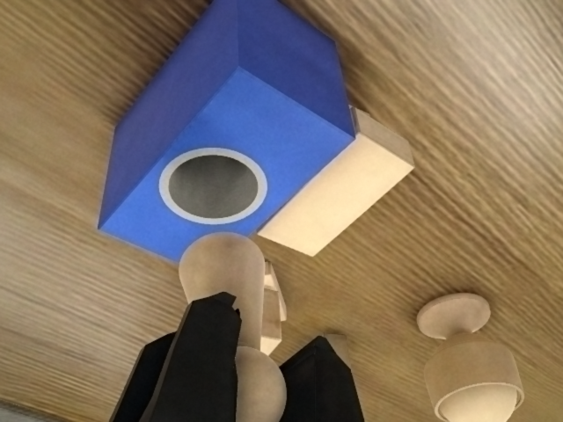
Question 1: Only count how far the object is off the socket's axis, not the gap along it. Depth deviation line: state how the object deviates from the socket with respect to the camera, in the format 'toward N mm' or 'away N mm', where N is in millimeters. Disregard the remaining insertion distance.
toward 6.1 mm
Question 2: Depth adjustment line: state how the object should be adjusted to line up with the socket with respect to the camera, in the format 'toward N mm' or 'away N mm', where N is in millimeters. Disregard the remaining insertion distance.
away 6.1 mm
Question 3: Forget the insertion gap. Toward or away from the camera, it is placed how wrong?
Too much toward the camera
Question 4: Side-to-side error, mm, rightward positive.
2.8 mm
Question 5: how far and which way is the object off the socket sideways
2.8 mm right
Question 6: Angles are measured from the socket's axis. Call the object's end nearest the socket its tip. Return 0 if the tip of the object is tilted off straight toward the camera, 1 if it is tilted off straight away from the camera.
1
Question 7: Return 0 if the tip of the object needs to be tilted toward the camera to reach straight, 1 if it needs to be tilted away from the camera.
0
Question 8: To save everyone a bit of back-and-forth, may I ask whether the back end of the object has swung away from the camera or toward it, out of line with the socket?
Toward
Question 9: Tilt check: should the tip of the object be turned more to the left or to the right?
right
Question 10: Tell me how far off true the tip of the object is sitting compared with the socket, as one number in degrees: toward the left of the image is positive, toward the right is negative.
4.1°
